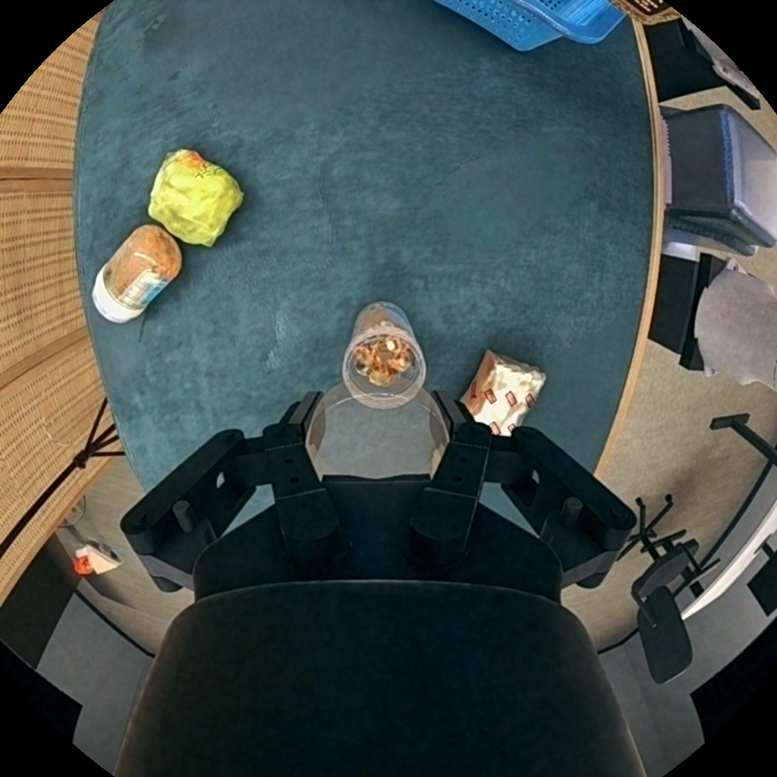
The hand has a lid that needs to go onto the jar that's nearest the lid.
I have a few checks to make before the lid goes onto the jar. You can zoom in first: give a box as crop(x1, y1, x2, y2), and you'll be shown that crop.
crop(270, 270, 530, 530)
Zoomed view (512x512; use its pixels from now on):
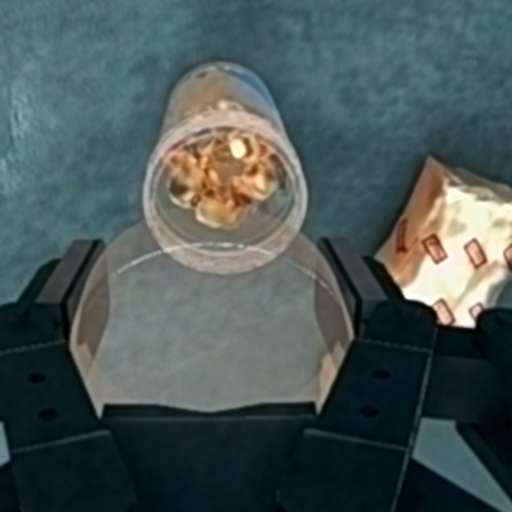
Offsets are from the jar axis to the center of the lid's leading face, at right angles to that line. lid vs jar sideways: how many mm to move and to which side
4 mm, right
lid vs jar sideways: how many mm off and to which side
4 mm, left
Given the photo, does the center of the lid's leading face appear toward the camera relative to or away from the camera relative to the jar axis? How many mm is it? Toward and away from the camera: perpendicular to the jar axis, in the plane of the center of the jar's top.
toward, 9 mm
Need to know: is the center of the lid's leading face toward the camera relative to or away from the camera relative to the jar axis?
toward
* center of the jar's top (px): [225, 202]
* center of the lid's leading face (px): [211, 324]
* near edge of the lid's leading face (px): [206, 203]
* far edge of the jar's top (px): [226, 274]
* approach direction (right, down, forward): [-0.03, -0.43, 0.90]
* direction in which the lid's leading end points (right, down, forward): [-0.04, -0.44, 0.90]
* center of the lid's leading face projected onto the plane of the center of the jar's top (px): [211, 176]
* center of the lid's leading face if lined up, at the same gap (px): [233, 358]
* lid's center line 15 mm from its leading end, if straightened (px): [212, 368]
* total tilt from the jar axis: 0°
